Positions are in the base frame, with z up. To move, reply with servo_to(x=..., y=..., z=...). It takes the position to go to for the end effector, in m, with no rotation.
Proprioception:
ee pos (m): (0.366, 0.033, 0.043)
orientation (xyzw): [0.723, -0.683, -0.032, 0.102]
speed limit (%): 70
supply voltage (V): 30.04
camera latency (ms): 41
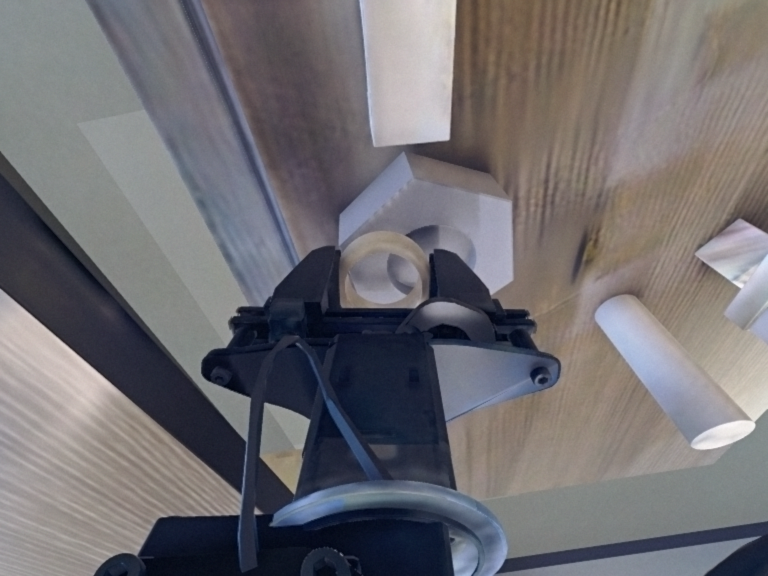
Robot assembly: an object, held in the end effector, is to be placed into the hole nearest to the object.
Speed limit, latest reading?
70%

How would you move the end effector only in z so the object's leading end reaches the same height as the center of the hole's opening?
servo_to(x=0.366, y=0.033, z=0.035)
